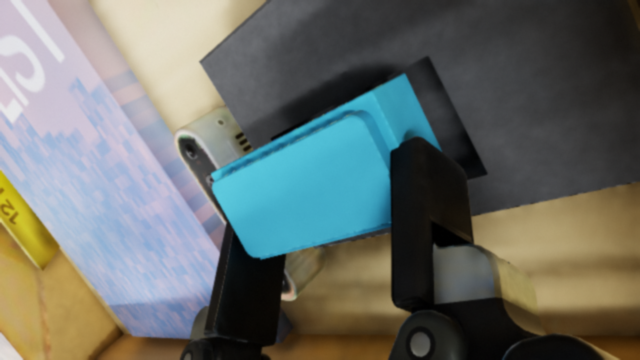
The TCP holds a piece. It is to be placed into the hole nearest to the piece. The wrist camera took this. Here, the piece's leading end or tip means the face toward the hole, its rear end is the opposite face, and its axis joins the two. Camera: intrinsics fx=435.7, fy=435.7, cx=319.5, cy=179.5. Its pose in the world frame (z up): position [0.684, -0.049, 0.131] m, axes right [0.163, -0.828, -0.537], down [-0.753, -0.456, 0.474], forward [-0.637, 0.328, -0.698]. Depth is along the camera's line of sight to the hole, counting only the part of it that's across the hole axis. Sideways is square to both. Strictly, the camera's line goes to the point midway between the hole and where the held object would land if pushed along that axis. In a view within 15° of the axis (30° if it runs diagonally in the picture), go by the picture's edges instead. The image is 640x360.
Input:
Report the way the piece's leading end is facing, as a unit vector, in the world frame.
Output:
[-0.10, -0.01, -0.99]

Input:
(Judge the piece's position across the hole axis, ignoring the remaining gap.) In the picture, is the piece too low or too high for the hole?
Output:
It's too high in the picture.

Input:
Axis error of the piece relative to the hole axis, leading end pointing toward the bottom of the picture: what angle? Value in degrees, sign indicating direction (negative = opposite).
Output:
3

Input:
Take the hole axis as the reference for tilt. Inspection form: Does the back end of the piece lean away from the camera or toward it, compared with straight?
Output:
The back end leans 5° toward the camera.

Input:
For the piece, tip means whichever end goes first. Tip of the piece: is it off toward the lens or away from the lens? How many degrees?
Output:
Away from the lens, 5°

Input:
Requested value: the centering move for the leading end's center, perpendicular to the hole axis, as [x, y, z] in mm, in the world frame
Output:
[-0.9, -2.1, 0.0]
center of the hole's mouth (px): (363, 153)
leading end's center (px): (339, 165)
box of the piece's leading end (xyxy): [249, 72, 457, 232]
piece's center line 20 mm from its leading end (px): (302, 192)
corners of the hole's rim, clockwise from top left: (270, 138), (428, 55), (488, 174), (319, 220)
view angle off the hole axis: 39 degrees
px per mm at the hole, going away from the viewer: 2.4
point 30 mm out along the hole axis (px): (312, 200)
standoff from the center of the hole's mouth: 12.3 mm
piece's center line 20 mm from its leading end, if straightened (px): (301, 199)
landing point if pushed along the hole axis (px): (358, 148)
